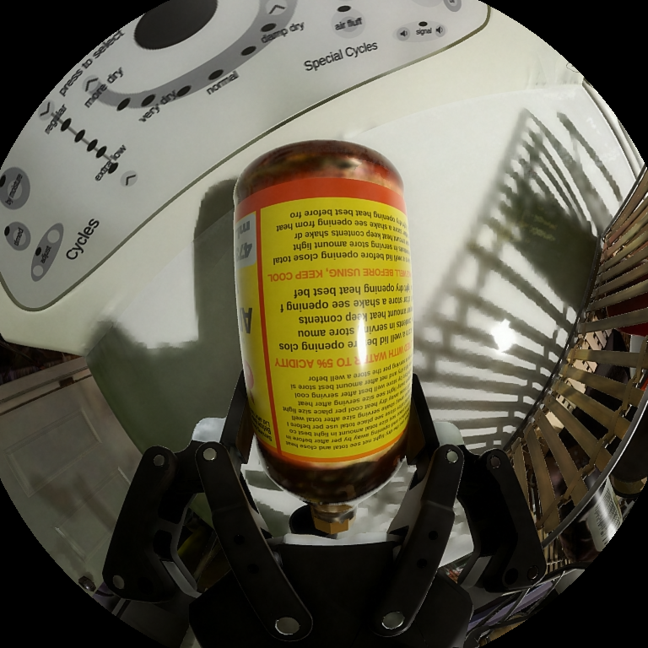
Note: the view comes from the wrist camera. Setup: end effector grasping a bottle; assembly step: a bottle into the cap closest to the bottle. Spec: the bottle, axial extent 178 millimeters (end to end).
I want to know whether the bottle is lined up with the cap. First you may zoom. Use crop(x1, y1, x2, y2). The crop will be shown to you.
crop(240, 390, 440, 590)
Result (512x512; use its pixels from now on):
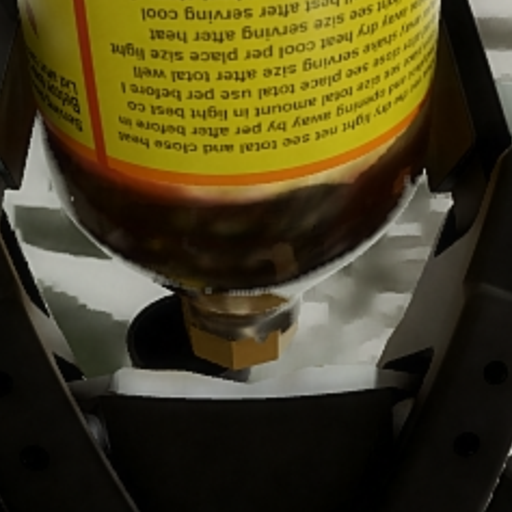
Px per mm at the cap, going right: 4.2
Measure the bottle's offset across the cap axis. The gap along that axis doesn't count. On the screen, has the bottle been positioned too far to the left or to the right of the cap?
It has been positioned too far to the right.
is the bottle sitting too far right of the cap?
yes
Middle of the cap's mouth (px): [188, 334]
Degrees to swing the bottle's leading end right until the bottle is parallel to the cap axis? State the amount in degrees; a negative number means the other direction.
+1
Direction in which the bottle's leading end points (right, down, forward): [0.05, 0.99, 0.13]
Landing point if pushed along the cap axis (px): [242, 344]
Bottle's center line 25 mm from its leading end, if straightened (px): [234, 262]
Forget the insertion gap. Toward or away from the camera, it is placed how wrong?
Too much toward the camera
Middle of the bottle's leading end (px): [240, 328]
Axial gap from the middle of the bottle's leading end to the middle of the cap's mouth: 7 mm
